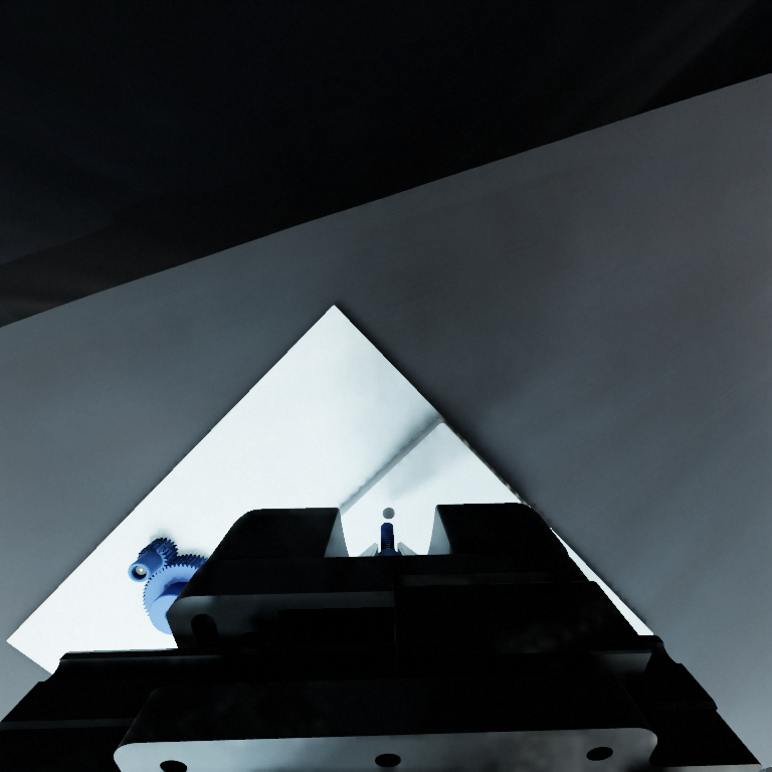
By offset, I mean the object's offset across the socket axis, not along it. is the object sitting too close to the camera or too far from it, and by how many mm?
too close to the camera, 3.6 mm
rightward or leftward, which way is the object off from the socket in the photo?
leftward
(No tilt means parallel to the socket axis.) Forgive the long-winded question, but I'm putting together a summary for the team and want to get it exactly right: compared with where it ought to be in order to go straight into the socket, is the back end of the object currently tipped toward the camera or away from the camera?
Away
